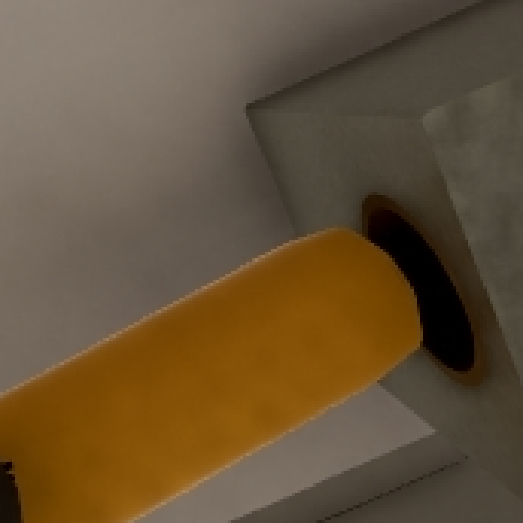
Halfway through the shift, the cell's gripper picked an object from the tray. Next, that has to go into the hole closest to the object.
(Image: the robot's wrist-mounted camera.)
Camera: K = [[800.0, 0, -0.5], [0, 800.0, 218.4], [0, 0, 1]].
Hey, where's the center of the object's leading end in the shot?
(385, 280)
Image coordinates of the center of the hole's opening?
(417, 288)
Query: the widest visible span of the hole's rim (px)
187
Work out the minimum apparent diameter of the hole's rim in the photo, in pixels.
60
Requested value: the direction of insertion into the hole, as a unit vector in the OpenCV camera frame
[0.91, -0.40, -0.09]
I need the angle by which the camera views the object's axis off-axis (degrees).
67
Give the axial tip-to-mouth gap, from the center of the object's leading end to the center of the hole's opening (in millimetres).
1.9
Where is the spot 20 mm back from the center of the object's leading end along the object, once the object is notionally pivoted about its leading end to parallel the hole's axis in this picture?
(222, 348)
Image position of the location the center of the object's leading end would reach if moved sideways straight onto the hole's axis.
(400, 295)
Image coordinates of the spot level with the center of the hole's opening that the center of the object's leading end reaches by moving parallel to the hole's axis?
(401, 273)
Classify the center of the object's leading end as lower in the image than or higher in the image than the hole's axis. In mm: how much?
2.2 mm higher
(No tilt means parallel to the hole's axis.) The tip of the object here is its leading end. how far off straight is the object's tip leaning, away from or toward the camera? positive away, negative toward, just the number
+6°
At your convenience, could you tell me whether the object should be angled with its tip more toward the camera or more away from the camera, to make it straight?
Toward
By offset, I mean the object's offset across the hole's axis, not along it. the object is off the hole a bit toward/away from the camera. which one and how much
away, 2.2 mm
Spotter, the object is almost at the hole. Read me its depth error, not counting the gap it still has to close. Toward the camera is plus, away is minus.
-2.2 mm
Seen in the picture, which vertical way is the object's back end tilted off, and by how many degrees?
Down, 6°
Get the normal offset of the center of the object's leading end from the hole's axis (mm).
3.1
